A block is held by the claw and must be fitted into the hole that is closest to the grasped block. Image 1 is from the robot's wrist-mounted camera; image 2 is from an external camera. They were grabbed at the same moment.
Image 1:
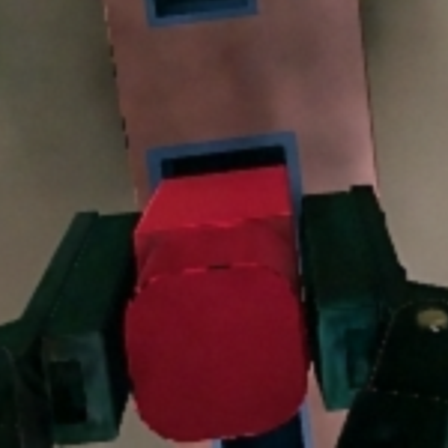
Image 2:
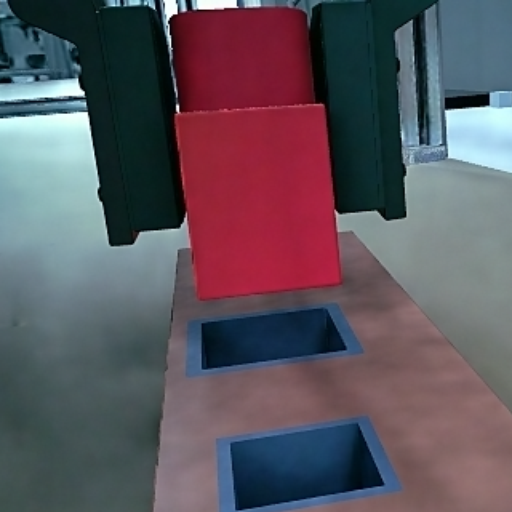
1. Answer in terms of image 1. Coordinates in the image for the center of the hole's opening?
(230, 211)

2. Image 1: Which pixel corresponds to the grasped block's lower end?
(231, 236)

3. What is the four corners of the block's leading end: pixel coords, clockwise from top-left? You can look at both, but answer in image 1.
(160, 180), (287, 164), (302, 292), (175, 308)

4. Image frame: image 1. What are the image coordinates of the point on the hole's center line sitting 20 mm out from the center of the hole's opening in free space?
(227, 248)

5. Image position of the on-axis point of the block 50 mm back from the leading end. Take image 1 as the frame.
(219, 330)

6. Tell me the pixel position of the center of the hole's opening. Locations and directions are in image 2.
(269, 335)

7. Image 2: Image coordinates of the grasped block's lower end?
(267, 283)

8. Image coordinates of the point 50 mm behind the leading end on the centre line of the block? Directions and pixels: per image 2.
(242, 61)

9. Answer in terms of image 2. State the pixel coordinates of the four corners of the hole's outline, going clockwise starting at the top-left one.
(201, 323), (326, 307), (347, 350), (201, 370)

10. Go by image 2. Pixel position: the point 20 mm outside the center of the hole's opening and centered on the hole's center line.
(260, 254)

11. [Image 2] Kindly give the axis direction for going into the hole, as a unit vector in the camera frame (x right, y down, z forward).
[0.05, 0.94, 0.33]

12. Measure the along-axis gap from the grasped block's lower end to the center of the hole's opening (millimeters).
13.1 mm

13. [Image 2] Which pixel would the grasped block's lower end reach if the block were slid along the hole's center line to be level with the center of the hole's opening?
(273, 335)

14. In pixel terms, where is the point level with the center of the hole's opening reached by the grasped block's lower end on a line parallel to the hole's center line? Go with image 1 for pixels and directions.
(233, 212)

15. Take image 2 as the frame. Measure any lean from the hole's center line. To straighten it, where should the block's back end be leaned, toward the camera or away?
It should be leaned toward the camera.

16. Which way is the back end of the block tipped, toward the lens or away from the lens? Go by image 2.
Away from the lens

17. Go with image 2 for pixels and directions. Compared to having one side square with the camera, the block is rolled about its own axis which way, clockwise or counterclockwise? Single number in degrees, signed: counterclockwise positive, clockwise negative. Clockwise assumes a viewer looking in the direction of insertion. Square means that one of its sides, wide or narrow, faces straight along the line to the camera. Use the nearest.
2

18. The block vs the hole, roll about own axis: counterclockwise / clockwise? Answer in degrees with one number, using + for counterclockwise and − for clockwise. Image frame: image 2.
0

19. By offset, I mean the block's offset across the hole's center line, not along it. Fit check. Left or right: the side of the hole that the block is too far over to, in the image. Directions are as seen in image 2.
Right

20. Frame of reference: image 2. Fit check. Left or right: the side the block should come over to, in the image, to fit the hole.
Left
